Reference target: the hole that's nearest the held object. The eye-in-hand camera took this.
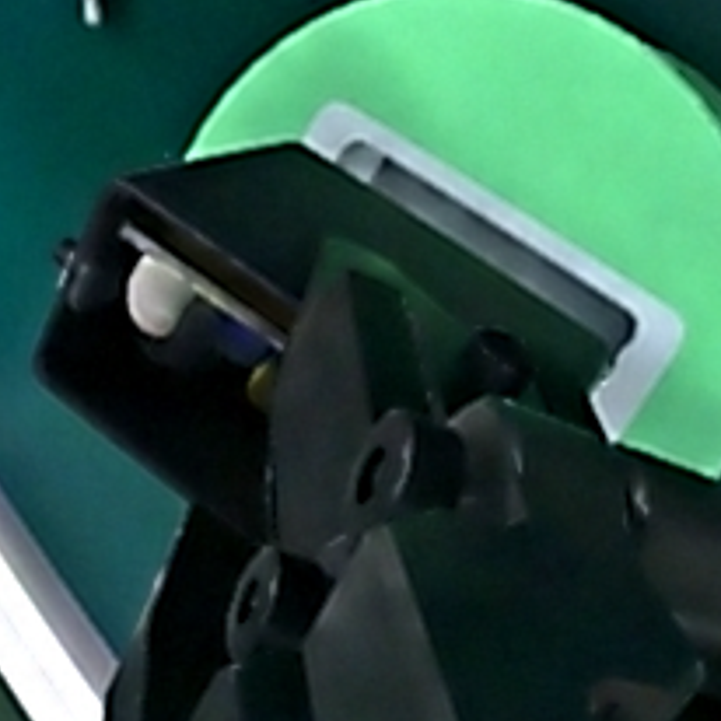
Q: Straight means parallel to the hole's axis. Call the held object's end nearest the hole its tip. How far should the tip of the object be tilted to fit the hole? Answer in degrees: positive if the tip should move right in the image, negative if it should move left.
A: -7°
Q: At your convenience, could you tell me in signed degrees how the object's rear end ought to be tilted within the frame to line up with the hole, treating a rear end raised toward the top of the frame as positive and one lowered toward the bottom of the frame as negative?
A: +8°
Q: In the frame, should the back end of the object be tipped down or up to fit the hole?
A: up
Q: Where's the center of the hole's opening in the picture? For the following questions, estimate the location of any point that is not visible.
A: (445, 304)
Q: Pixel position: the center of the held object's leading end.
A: (403, 321)
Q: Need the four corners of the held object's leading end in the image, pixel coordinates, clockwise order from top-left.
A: (291, 131), (622, 347), (512, 510), (210, 297)
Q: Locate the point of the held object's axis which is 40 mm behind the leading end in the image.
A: (250, 416)
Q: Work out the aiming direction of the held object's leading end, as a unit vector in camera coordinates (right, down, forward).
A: [0.45, -0.18, 0.87]
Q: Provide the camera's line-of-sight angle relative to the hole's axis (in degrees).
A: 13°
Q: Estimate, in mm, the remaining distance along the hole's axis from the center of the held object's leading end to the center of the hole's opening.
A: Hard to tell from nearly end-on: roughly 10 to 28 mm. A side view would settle it.
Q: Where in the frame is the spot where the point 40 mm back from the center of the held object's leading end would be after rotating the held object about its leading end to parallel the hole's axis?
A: (295, 359)
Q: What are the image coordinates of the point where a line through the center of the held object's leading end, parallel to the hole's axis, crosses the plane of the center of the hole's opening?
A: (446, 305)
